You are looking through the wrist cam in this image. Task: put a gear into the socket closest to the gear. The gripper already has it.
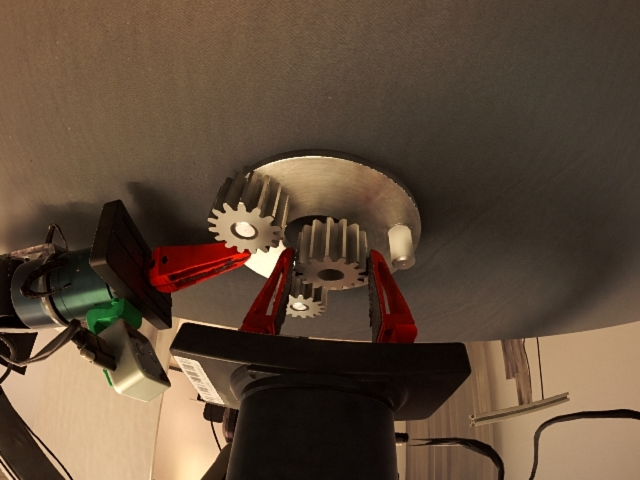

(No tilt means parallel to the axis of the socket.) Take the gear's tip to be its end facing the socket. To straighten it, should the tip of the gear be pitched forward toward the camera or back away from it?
The tip should be pitched back away from the camera.
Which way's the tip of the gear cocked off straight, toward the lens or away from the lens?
Toward
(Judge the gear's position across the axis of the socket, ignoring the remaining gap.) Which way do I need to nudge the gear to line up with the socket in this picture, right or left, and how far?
Left, 8.8 mm
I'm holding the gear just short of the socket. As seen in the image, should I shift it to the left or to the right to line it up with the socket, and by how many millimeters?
To the left, 8.8 mm
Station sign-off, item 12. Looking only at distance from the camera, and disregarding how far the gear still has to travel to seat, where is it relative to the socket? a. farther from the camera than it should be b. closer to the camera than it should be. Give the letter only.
b
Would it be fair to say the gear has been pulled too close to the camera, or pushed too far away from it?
pulled
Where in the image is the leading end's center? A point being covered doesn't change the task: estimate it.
(332, 238)
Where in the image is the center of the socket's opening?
(318, 241)
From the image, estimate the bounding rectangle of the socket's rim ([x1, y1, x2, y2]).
[281, 215, 356, 262]
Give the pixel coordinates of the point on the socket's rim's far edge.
(318, 262)
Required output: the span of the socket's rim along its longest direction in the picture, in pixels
75
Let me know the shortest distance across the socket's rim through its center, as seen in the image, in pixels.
46
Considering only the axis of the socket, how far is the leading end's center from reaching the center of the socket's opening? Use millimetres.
8.6 mm
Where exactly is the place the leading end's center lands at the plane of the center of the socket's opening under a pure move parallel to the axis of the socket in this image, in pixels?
(333, 228)
